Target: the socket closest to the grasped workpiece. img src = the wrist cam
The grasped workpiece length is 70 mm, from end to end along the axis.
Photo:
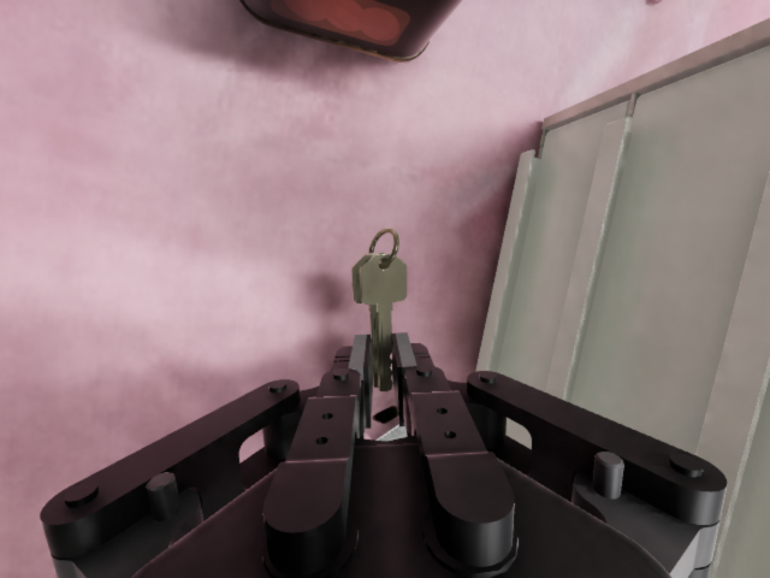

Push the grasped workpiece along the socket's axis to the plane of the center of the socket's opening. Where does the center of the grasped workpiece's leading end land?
[385, 397]

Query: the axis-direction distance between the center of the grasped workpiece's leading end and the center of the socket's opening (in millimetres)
4.3 mm

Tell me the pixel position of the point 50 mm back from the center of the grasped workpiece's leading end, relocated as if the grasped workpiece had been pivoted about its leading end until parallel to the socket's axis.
[337, 286]

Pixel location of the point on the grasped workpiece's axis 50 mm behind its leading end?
[379, 277]

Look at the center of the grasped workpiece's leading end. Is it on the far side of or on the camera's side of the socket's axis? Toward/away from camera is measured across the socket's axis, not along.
far side

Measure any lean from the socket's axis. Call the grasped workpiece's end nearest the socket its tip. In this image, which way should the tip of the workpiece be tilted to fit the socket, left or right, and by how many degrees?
Right, 19.7 degrees

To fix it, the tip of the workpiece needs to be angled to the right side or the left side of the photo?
It needs to be angled to the right side.

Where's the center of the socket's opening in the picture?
[387, 414]

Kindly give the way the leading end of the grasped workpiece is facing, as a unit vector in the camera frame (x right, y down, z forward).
[0.02, 0.97, 0.23]

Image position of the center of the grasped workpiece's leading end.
[382, 389]
